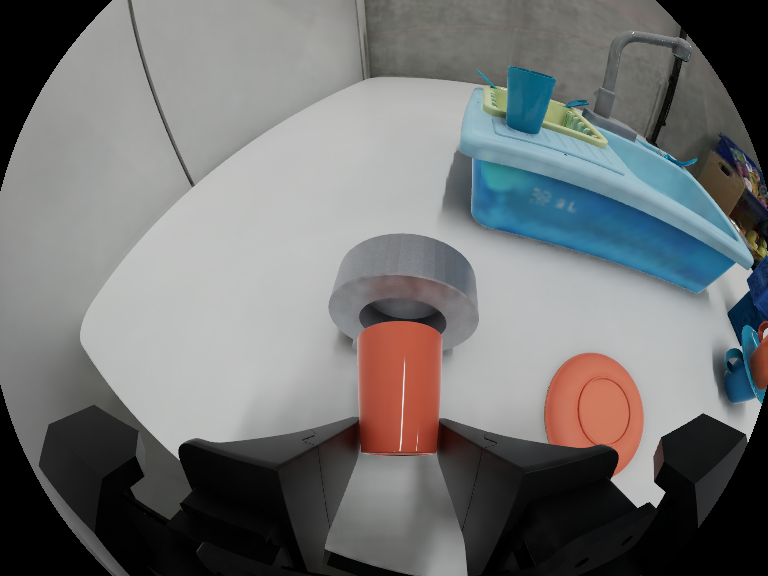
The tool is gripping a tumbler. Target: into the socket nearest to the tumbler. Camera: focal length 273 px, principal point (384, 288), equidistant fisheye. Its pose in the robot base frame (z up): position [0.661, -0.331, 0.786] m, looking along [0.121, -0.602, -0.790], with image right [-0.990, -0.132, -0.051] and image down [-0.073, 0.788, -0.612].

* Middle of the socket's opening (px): (402, 323)
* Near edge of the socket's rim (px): (405, 298)
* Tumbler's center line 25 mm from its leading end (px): (399, 392)
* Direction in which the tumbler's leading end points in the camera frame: [0.03, -0.79, 0.61]
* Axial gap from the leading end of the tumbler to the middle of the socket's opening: 12.6 mm
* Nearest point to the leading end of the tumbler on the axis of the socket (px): (399, 345)
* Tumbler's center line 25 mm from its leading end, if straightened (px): (393, 391)
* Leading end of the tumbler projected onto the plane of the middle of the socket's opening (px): (402, 319)

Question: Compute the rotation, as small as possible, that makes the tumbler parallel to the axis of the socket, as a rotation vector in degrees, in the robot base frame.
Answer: [0, 0, -6]

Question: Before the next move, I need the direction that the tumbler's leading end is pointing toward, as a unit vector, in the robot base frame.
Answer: [0.10, -0.99, 0.00]

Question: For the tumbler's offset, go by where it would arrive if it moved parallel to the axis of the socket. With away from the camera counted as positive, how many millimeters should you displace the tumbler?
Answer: 3.8 mm

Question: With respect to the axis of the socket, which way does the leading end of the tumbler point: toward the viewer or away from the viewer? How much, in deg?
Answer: 0°

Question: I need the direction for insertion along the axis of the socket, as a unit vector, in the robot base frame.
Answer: [0.00, -1.00, 0.00]

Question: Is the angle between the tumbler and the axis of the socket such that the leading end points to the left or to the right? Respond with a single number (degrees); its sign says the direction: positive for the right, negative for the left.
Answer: -6

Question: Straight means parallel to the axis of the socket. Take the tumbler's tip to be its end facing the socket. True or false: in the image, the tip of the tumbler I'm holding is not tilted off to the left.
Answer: False
